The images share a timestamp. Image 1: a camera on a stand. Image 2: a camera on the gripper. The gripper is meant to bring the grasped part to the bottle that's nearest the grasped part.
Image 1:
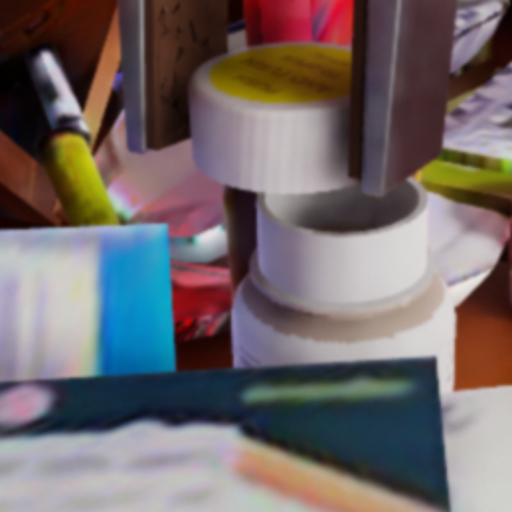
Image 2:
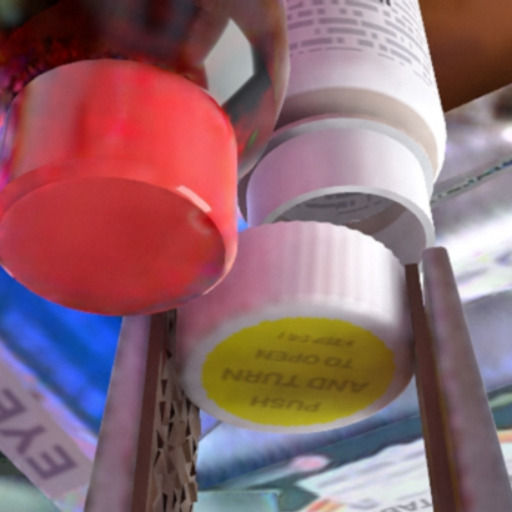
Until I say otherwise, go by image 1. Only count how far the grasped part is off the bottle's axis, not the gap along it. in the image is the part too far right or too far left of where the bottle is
too far left
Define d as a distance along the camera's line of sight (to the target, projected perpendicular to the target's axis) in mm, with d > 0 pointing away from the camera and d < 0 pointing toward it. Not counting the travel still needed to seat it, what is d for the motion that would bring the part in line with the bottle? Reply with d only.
-3.2
